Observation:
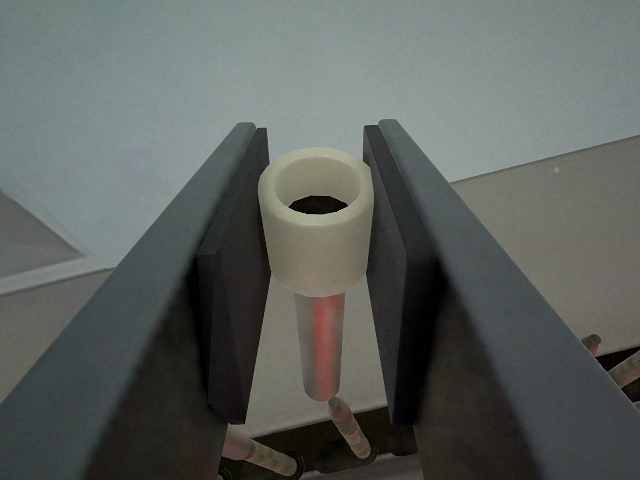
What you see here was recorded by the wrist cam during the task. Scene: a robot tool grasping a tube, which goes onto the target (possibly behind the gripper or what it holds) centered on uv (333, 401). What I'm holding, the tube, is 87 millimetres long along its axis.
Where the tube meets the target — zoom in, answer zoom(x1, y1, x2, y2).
zoom(280, 330, 380, 430)
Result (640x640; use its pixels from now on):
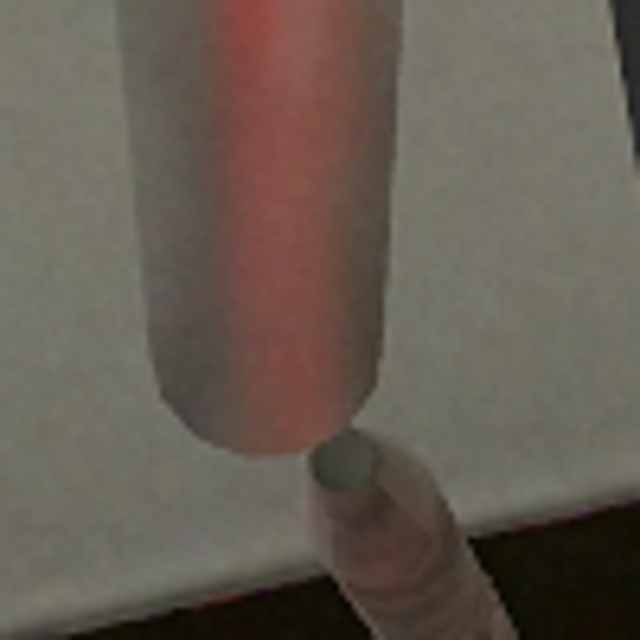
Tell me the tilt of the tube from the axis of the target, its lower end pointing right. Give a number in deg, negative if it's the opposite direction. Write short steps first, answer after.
Lower end at (266, 341)
30 mm back along its center line: (260, 55)
If it were straight, that would be at (154, 161)
The difference has a component of 101.7 px right
At about 23.01 px/mm, that's 101.7 / 23.01 = 4.4 mm
Its back end leans asin(4.4 / 30) = 8° that way, so its lower end points left
=> -8
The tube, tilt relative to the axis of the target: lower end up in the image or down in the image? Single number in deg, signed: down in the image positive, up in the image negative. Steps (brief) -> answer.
Lower end at (266, 341)
30 mm back along its center line: (260, 55)
If it were straight, that would be at (154, 161)
The difference has a component of 105.7 px up in the image
At about 22.79 px/mm, that's 105.7 / 22.79 = 4.6 mm
Its back end leans asin(4.6 / 30) = 9° that way, so its lower end points down in the image
=> 9
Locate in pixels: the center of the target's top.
(340, 460)
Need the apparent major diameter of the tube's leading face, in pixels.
235 px
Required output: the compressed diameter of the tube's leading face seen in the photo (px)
224 px
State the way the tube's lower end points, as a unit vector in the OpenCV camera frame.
[0.01, 0.67, 0.74]
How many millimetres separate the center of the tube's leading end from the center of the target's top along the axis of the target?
Unclear from nearly end-on: probably 12 to 31 mm. A side view would settle it.
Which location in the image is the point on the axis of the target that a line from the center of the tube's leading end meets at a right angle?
(266, 340)
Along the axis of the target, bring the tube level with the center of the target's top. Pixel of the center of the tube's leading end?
(339, 460)
